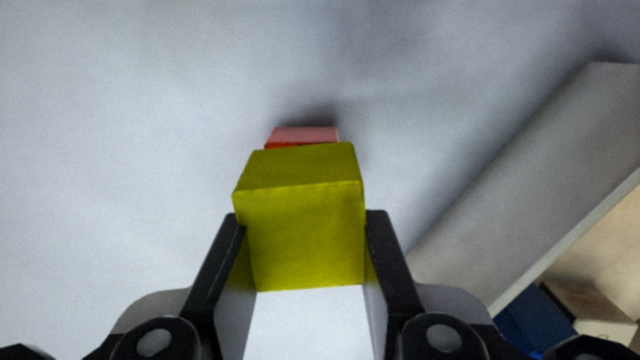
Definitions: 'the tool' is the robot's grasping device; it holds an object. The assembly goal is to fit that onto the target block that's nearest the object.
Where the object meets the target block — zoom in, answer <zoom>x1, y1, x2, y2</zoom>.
<zoom>220, 0, 480, 260</zoom>
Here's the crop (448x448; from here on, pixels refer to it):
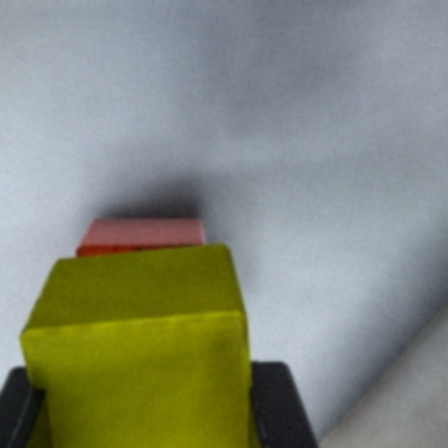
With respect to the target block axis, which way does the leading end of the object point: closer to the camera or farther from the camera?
Closer
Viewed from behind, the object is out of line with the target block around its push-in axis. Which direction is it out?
Counterclockwise
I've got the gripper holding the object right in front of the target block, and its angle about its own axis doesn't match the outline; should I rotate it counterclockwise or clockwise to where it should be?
Rotate it 6° clockwise.
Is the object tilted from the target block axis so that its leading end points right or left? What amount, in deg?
Left, 1°
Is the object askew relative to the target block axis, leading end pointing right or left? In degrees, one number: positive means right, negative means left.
-1
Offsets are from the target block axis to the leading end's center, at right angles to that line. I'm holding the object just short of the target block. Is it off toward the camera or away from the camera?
It's off toward the camera.
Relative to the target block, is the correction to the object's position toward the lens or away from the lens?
Away from the lens
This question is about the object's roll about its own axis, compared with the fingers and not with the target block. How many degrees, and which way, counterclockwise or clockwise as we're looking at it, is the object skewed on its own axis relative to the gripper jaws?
4 degrees counterclockwise
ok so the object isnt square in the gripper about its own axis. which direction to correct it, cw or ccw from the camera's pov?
cw
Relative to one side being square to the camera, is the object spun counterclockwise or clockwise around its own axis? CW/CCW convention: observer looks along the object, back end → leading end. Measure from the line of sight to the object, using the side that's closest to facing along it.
Counterclockwise
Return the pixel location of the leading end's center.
[151, 327]
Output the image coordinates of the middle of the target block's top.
[142, 308]
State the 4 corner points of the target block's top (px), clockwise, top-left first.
[73, 245], [208, 245], [206, 366], [80, 366]
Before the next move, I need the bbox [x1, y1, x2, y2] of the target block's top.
[73, 245, 208, 366]
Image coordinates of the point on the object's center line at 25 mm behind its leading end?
[145, 406]
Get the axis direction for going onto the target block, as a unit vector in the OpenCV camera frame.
[0.01, -0.35, 0.94]
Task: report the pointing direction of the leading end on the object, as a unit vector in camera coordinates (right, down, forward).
[0.00, -0.43, 0.90]
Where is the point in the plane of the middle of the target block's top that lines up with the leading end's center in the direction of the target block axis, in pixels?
[156, 278]
